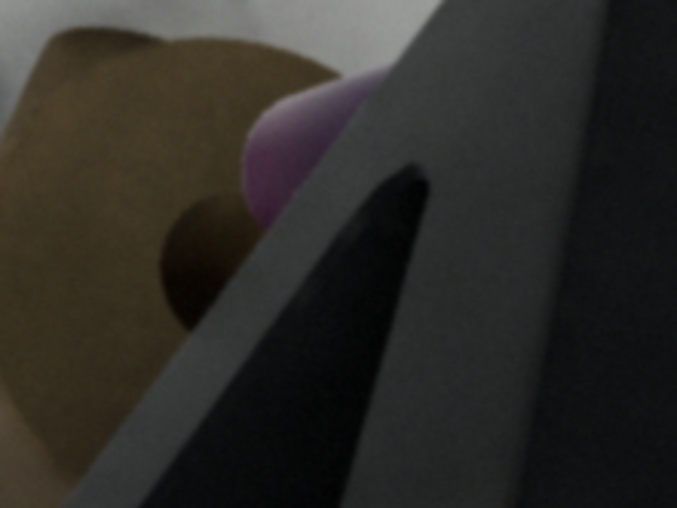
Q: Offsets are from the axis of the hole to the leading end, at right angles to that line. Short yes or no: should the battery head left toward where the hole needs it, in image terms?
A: No
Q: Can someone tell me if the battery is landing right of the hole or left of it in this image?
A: It's landing left of it.
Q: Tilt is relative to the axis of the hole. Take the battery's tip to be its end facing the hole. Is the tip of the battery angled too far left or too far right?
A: Too far left
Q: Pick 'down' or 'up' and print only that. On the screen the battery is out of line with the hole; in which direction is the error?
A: down
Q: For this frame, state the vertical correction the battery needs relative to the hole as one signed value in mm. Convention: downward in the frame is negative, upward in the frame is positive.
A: +1.2 mm
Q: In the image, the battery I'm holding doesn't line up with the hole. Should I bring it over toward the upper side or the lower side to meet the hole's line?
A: upper
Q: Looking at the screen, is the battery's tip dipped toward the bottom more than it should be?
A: No
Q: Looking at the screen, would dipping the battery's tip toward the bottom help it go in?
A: Yes
